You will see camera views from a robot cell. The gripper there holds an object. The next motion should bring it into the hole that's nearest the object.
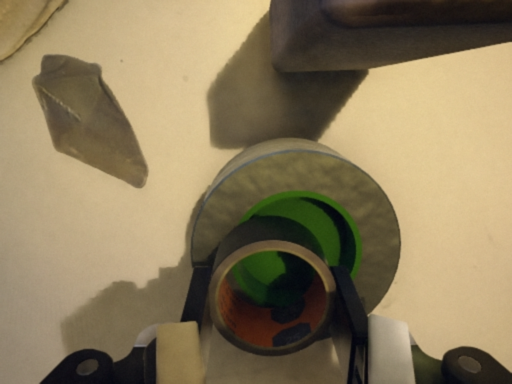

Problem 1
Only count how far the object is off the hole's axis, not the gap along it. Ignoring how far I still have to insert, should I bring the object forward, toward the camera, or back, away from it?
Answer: I should bring it forward.
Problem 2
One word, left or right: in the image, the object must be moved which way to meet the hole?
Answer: right
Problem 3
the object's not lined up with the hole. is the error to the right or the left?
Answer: to the left
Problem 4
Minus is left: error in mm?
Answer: -12 mm
